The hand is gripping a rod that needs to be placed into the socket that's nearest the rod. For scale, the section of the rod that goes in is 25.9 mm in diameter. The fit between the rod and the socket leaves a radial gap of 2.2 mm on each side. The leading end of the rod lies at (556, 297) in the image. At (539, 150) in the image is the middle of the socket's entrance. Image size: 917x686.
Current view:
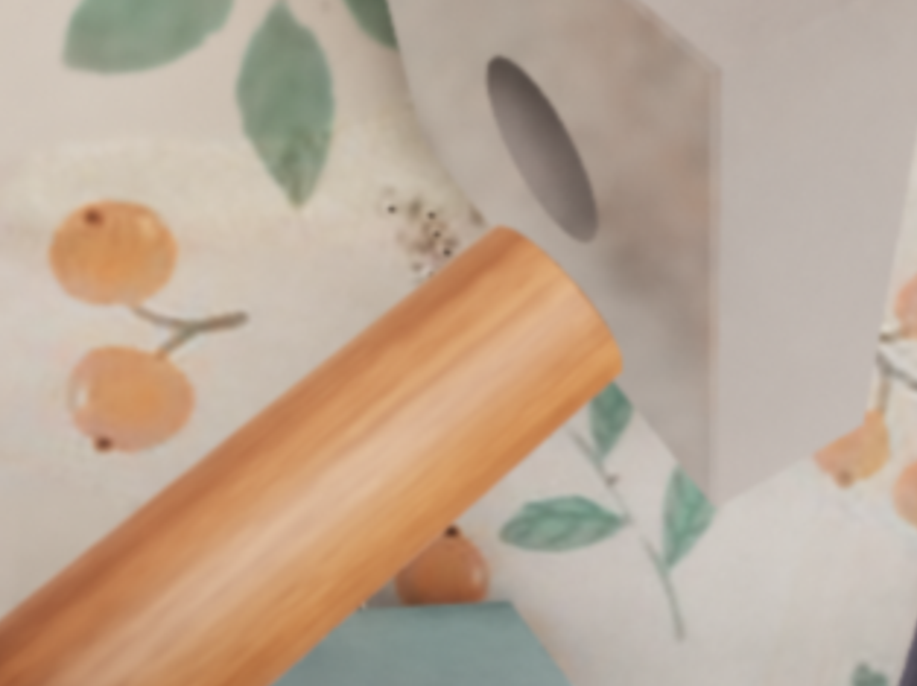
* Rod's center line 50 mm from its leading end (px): (260, 543)
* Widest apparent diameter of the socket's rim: 208 px
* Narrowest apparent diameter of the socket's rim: 62 px
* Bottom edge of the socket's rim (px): (590, 242)
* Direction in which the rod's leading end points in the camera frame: [0.78, -0.61, 0.15]
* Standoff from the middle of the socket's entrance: 11.2 mm
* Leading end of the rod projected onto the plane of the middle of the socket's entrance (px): (629, 259)
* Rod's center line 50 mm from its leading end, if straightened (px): (220, 477)
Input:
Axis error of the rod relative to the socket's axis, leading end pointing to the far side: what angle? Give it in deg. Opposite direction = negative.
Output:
+0.5
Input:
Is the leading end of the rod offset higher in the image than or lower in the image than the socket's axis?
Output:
Lower
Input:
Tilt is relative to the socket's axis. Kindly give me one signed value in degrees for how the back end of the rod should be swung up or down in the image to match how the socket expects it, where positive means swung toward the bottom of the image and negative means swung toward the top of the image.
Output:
-11.1°
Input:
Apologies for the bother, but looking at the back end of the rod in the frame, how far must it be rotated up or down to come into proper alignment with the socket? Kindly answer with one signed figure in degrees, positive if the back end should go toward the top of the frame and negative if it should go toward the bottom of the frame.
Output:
+11.1°
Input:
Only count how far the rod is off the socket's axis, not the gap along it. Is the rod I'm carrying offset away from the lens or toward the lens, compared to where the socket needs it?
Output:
It's offset toward the lens.
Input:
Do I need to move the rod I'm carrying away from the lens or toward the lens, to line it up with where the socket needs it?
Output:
I need to move it away from the lens.
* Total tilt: 11.1 deg
